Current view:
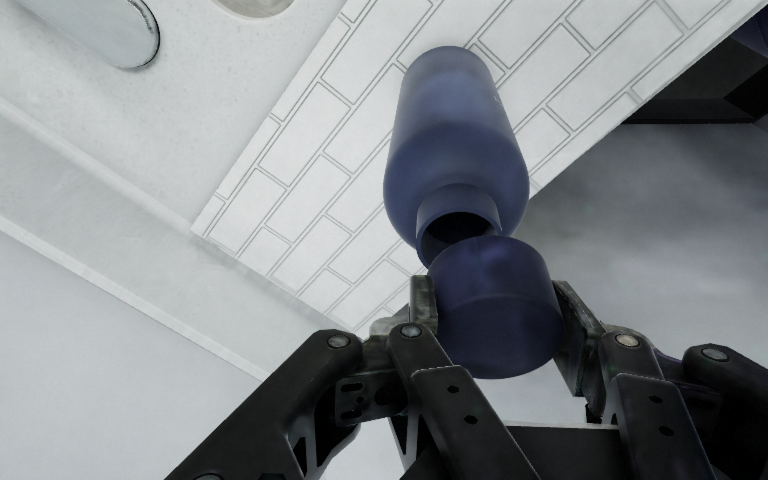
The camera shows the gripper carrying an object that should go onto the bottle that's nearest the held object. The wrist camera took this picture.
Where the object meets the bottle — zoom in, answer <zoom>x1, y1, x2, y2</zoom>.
<zoom>360, 140, 620, 400</zoom>
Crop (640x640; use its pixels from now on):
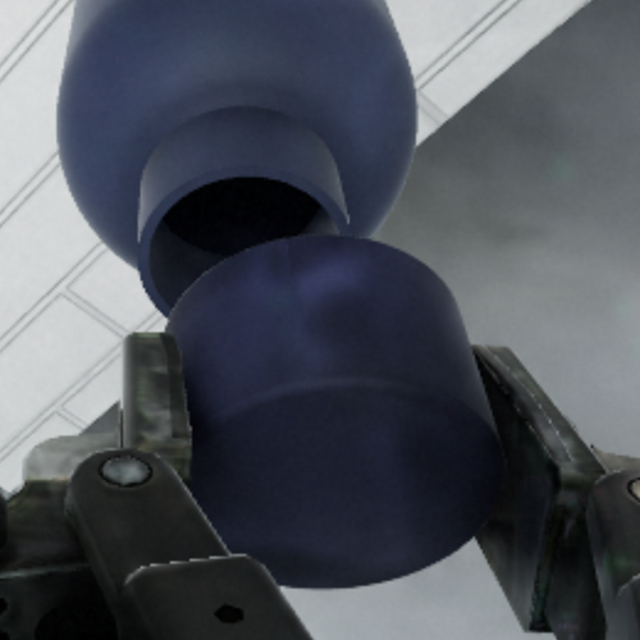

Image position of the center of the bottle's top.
[244, 259]

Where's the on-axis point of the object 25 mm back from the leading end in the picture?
[331, 482]

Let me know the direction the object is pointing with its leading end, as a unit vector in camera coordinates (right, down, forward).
[0.04, -0.65, 0.76]

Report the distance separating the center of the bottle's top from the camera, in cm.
20.3 cm

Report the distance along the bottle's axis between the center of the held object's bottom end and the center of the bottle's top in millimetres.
31 mm

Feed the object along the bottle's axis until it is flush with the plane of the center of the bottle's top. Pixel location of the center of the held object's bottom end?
[291, 227]

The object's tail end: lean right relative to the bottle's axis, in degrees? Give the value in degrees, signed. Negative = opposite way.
0.9

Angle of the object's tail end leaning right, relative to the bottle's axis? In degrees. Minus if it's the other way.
0.9

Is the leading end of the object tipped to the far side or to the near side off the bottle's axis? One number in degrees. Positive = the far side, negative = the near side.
-6.9

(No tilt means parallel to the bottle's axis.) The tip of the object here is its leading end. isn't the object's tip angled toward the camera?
yes

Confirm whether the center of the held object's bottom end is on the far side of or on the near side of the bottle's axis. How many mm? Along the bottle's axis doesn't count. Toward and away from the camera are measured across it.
Near side, 5 mm

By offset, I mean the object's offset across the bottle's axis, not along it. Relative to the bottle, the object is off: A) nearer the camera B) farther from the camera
A
